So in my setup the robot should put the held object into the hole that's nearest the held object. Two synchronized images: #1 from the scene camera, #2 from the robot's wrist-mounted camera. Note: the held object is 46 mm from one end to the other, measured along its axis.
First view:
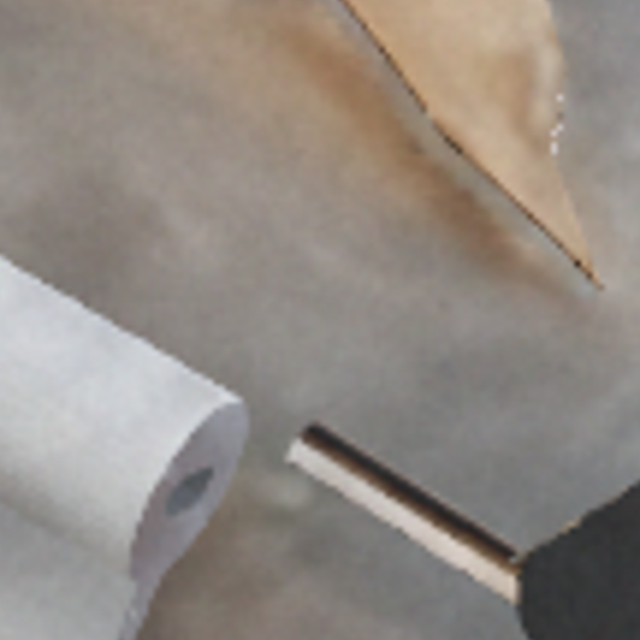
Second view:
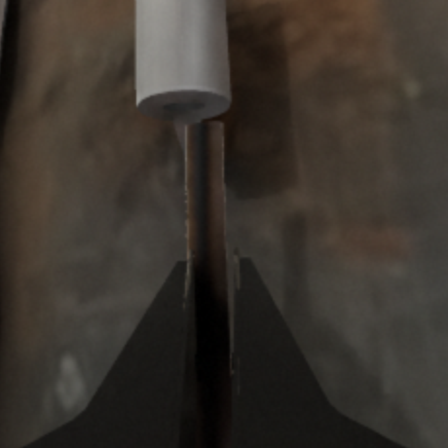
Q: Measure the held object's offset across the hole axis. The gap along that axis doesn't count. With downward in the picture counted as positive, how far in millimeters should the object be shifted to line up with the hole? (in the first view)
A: +6 mm
